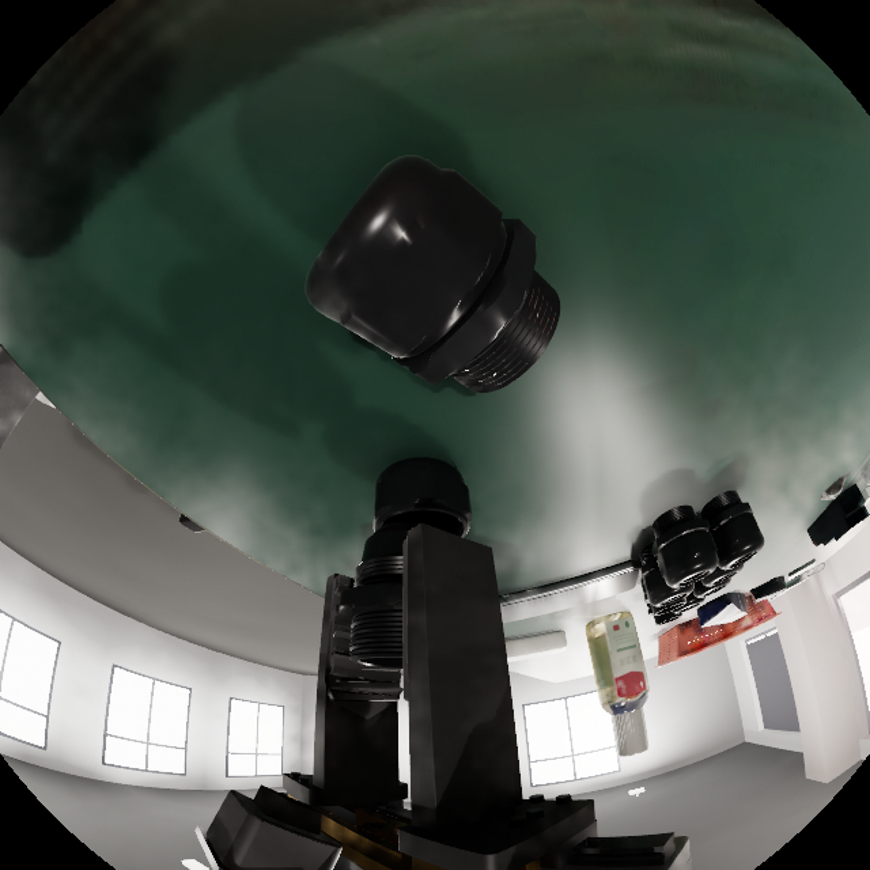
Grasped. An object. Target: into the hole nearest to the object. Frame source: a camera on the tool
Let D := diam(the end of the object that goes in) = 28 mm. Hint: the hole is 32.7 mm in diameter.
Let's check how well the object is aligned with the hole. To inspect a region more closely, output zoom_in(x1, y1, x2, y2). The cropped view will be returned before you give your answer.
zoom_in(280, 430, 560, 710)
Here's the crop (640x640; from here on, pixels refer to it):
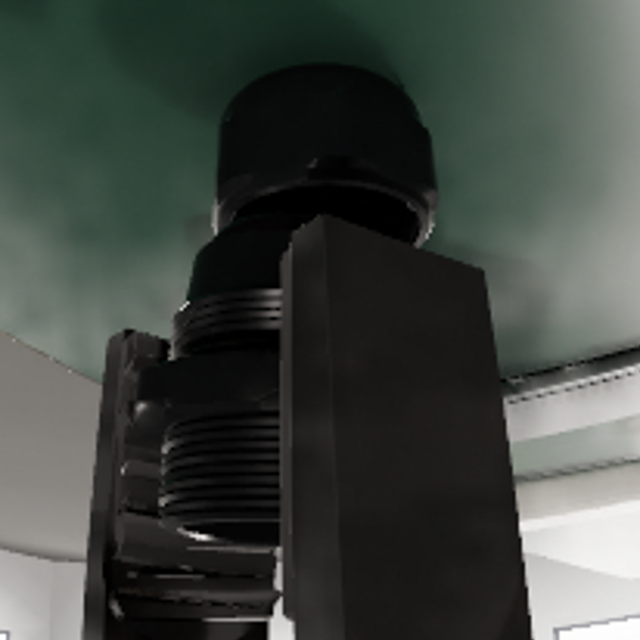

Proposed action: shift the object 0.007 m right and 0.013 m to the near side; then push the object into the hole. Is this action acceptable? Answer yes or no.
No. That move goes the wrong way. Shift the object 0.007 m right and 0.013 m to the far side. Then slide it straight in.
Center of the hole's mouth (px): (324, 233)
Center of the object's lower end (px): (283, 243)
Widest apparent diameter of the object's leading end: 144 px
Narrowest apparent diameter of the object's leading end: 64 px
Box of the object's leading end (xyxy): [210, 208, 354, 273]
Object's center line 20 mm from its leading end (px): (281, 363)
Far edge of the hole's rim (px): (323, 273)
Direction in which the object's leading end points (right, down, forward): [-0.03, -0.74, 0.67]
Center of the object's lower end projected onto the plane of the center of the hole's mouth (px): (282, 197)
